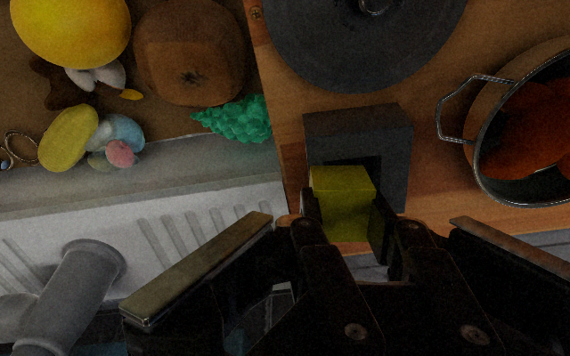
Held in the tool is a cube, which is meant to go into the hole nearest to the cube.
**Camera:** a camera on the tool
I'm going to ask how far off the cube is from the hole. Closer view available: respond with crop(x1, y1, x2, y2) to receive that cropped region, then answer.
crop(250, 60, 440, 250)
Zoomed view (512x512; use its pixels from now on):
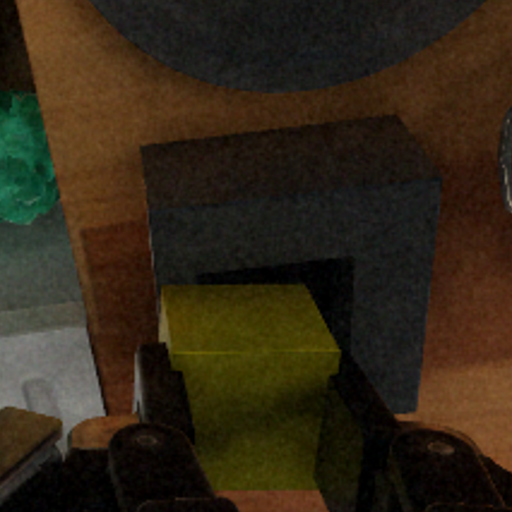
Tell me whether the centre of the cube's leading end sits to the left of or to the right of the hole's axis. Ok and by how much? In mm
10 mm left
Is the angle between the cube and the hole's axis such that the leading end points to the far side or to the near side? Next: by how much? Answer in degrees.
9° to the far side
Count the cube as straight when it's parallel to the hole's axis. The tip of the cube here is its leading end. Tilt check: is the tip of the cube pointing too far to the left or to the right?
left
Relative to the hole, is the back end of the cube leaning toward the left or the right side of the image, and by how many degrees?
Toward the right side, 2 degrees
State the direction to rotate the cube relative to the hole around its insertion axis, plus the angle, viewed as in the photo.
counterclockwise, 7°
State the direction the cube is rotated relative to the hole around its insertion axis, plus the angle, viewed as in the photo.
clockwise, 7°
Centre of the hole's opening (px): [275, 329]
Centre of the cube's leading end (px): [228, 348]
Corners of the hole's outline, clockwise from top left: [195, 274], [355, 256], [348, 380], [204, 395]
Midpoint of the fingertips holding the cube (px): [239, 385]
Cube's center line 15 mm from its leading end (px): [239, 386]
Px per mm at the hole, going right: 4.9
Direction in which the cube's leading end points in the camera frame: [0.00, -0.45, 0.89]
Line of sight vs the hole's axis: 38°
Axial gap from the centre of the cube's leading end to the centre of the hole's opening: 3 mm
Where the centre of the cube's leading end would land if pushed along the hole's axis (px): [226, 340]
